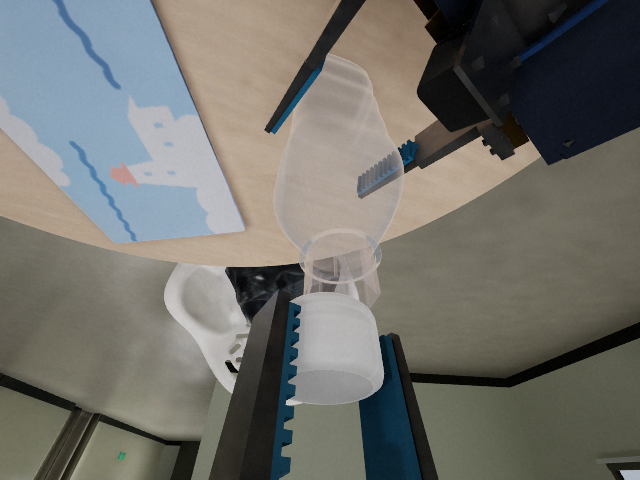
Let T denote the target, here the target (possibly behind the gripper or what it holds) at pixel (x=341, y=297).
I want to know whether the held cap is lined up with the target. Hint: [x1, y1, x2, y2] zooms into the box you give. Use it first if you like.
[200, 250, 410, 460]
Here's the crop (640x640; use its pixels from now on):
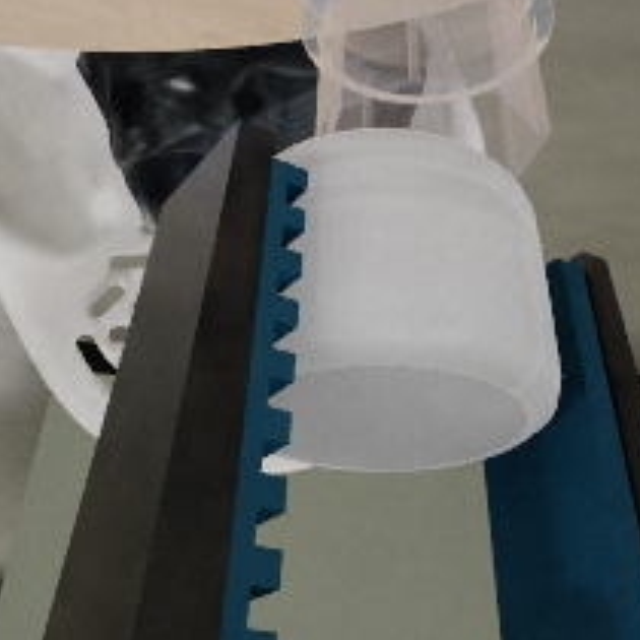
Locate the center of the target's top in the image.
(430, 144)
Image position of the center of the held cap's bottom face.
(380, 206)
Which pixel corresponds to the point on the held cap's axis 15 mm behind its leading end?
(381, 346)
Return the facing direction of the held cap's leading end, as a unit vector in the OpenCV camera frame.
[0.01, -0.67, 0.74]
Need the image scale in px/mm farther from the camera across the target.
4.5
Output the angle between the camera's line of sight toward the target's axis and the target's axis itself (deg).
59.3
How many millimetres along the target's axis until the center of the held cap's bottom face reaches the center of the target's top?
7.4 mm
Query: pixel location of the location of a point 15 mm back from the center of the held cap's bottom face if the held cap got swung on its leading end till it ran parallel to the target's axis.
(381, 350)
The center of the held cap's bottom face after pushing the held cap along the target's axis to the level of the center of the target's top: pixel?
(380, 148)
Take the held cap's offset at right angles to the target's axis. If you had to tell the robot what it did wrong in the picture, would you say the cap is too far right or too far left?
I'd say it's too far left.
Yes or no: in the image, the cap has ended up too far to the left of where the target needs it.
Yes
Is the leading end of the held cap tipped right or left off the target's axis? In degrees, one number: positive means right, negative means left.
0.0
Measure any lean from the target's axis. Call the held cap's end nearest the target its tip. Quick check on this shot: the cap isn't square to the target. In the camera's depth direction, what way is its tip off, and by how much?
Away from the camera, 4.4°
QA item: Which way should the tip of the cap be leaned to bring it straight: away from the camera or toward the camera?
The tip should be leaned 4.4° toward the camera.
